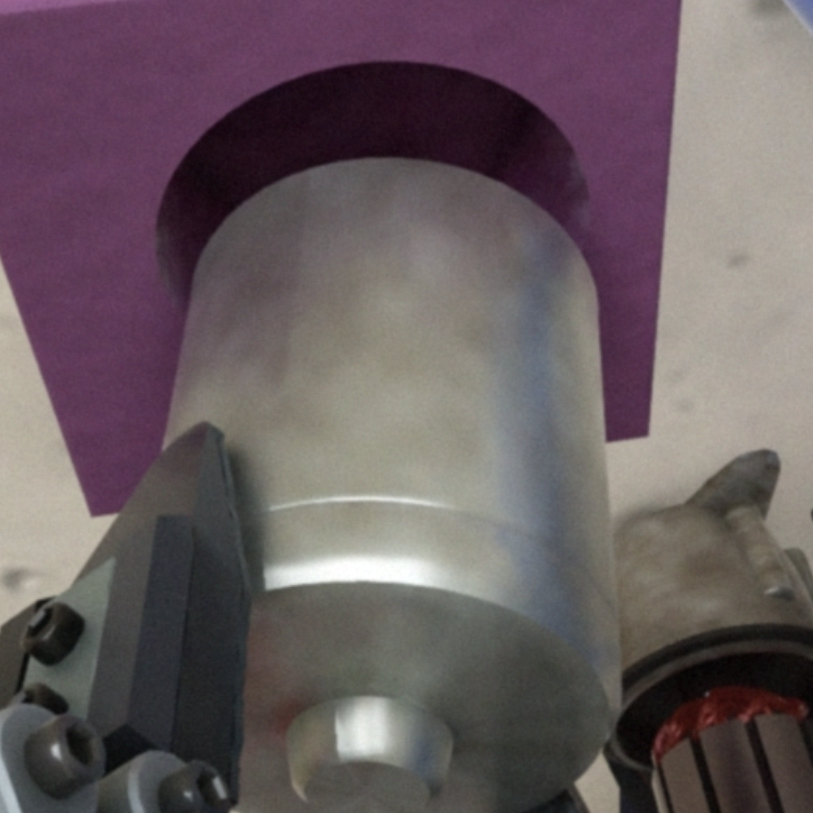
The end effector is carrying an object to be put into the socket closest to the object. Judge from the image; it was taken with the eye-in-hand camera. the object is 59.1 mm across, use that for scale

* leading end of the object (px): [395, 316]
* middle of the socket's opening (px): [376, 240]
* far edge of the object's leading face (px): [416, 449]
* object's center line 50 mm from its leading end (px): [378, 598]
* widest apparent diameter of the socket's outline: 436 px
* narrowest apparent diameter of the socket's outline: 323 px
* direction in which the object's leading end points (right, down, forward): [0.00, -0.71, 0.71]
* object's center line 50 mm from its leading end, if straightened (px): [444, 599]
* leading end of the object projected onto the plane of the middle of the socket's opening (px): [391, 292]

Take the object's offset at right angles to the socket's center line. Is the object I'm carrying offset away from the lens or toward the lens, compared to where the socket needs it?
It's offset away from the lens.

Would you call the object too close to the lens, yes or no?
No

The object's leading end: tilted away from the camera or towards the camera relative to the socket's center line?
away

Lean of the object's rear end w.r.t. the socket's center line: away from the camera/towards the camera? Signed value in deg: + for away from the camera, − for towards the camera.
-2

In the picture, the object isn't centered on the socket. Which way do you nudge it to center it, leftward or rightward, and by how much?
Leftward, 1 mm

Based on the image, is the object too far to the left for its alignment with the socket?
No

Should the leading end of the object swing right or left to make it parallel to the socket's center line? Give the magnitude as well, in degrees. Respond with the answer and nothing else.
left, 9°

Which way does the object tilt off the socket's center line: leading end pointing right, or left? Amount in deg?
right, 9°
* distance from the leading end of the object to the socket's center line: 11 mm
